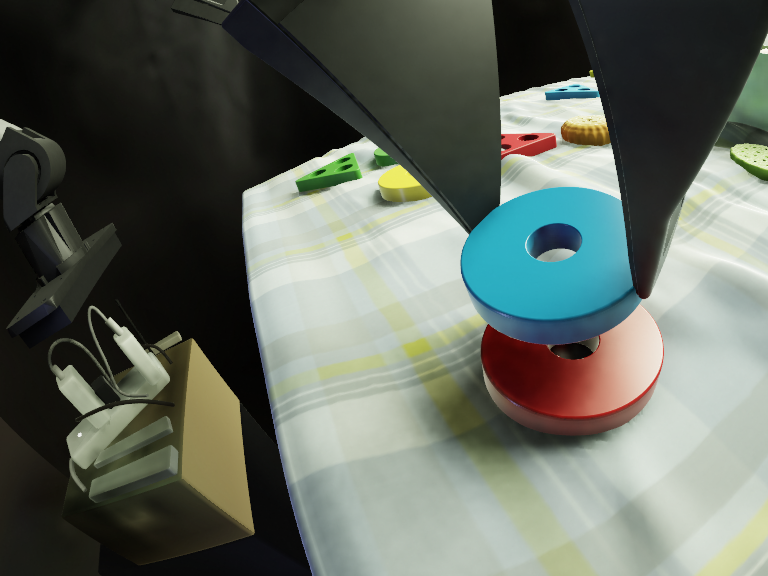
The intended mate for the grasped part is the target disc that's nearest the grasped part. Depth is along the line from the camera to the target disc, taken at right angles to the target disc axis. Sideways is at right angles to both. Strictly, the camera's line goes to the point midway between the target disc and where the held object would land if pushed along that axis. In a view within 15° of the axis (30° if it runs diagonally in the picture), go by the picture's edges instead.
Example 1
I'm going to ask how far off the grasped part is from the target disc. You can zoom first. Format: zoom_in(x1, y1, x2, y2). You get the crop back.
zoom_in(430, 150, 750, 470)
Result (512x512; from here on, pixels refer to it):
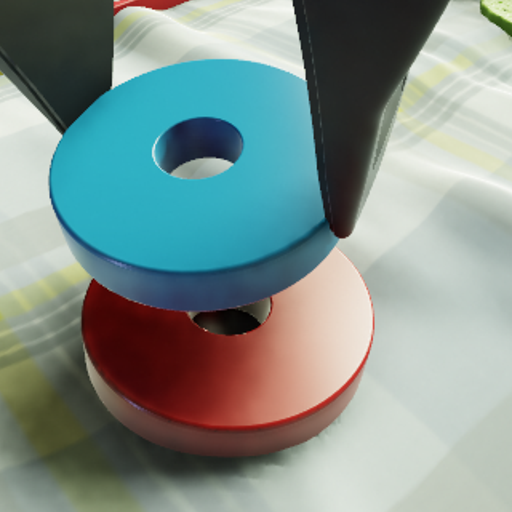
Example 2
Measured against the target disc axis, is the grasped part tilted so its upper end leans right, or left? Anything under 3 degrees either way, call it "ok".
left
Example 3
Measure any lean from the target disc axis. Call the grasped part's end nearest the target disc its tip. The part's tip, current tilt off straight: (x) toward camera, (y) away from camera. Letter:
y
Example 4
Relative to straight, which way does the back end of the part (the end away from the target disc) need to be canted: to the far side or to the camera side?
Far side
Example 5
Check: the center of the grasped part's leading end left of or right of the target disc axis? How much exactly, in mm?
left, 4 mm
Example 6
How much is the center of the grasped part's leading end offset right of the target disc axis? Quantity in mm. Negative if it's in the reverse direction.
-4
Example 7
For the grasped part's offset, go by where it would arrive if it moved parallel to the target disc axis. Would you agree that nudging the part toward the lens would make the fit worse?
No
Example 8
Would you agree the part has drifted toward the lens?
No
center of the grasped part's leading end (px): [204, 187]
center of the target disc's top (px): [228, 302]
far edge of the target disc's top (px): [228, 208]
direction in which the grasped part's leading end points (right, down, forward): [0.41, 0.67, 0.61]
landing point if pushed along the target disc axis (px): [206, 252]
